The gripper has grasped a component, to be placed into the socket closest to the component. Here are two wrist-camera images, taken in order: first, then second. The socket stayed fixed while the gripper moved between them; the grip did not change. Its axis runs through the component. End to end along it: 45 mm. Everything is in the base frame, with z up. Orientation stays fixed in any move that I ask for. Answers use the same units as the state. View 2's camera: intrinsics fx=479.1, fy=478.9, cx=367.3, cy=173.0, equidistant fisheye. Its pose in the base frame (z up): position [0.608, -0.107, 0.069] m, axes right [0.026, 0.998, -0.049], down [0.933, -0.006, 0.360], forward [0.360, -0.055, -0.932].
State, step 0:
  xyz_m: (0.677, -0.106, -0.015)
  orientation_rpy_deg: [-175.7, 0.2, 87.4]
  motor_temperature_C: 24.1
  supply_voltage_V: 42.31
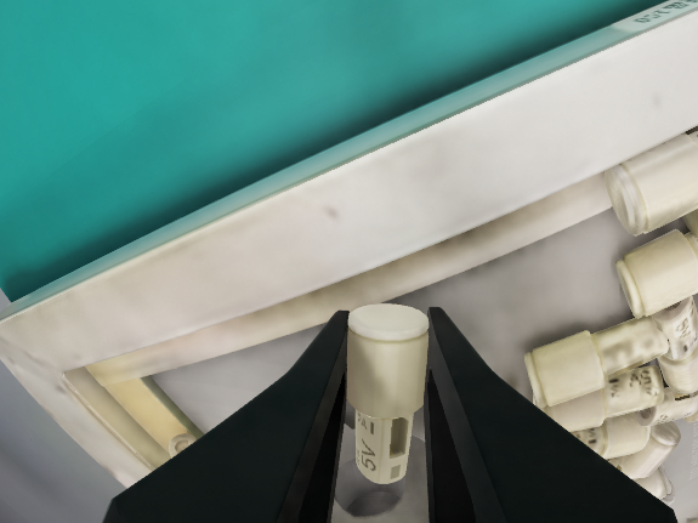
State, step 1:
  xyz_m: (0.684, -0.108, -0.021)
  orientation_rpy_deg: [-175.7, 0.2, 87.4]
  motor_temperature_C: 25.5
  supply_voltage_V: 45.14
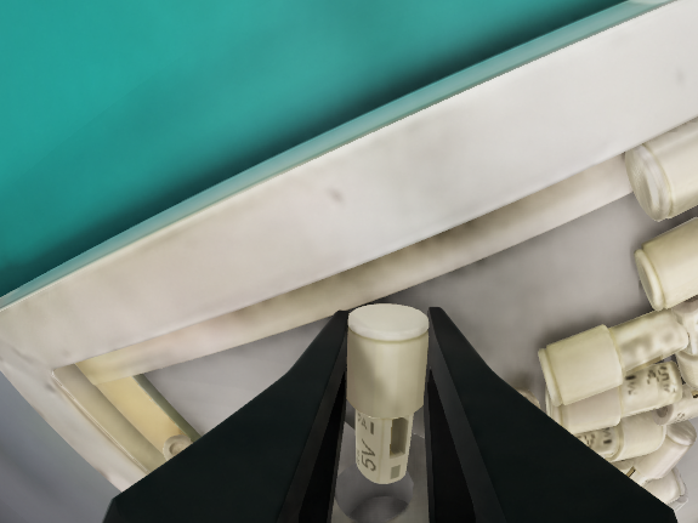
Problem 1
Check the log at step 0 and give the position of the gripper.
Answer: (0.677, -0.106, -0.015)
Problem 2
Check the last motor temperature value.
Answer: 25.5 C
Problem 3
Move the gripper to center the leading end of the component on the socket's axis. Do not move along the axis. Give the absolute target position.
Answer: (0.684, -0.111, -0.019)
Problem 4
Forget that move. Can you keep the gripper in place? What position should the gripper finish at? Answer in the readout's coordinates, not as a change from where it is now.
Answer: (0.684, -0.108, -0.021)
